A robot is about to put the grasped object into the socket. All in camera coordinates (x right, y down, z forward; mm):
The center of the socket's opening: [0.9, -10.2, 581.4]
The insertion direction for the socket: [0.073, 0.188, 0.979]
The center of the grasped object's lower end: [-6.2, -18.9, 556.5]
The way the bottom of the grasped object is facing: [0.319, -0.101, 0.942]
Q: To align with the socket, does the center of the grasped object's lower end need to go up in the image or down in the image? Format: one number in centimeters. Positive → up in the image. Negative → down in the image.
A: -0.4
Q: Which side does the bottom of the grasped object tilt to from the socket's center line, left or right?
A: right
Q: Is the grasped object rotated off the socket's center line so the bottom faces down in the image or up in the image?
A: up
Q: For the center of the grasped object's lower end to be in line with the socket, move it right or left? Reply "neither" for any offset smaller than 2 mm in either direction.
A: right
